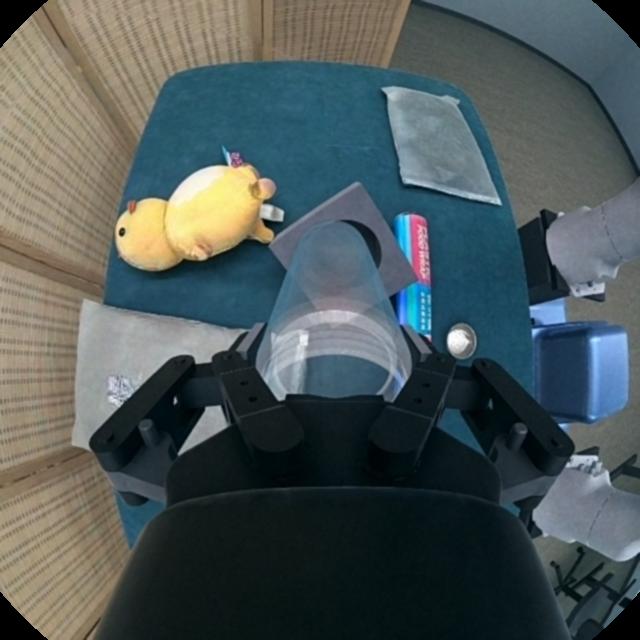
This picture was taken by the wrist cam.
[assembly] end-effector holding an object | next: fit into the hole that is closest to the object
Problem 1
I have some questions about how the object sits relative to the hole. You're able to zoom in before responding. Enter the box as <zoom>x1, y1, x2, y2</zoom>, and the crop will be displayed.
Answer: <zoom>170, 150, 470, 450</zoom>
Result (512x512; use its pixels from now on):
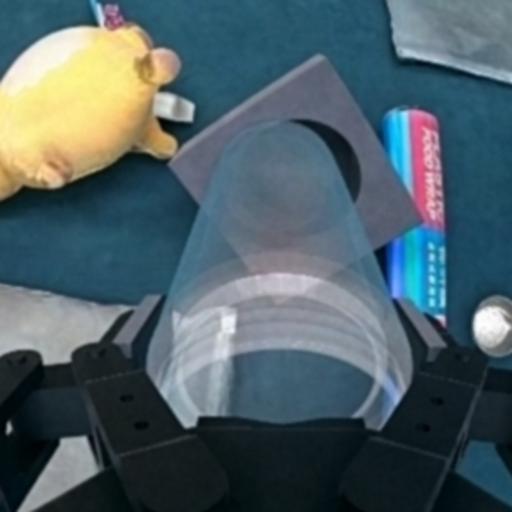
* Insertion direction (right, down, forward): [0.04, -0.49, 0.87]
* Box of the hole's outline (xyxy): [237, 119, 361, 236]
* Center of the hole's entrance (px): [299, 180]
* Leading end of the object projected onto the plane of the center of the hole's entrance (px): [276, 175]
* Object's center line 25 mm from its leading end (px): [276, 191]
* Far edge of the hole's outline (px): [302, 236]
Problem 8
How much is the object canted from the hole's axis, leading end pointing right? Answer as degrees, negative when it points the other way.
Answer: -1
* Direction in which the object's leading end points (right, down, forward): [0.03, -0.51, 0.86]
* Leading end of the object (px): [276, 177]
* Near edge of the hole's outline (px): [296, 119]
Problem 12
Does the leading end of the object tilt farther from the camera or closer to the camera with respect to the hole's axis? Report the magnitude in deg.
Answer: 1° closer
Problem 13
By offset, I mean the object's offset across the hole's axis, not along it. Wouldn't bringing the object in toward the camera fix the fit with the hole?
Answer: No
